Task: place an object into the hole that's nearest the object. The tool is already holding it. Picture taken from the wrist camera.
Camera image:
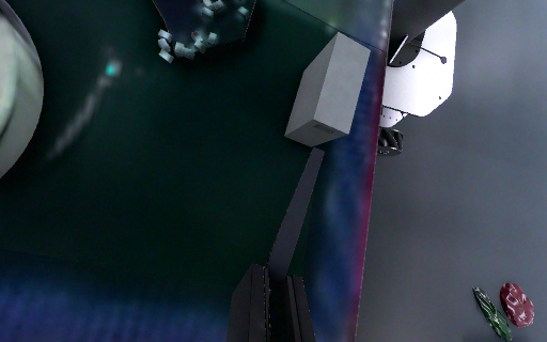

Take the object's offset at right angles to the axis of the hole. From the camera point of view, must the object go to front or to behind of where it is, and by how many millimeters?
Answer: To front, 3 mm
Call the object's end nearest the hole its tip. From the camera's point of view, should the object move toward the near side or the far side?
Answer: Toward the near side.
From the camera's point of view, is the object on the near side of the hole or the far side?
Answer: The far side.
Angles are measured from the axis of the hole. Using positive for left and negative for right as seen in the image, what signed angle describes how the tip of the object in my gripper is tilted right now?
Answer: -4.4°
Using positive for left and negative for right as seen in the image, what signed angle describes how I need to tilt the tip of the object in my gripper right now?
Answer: 4.4°
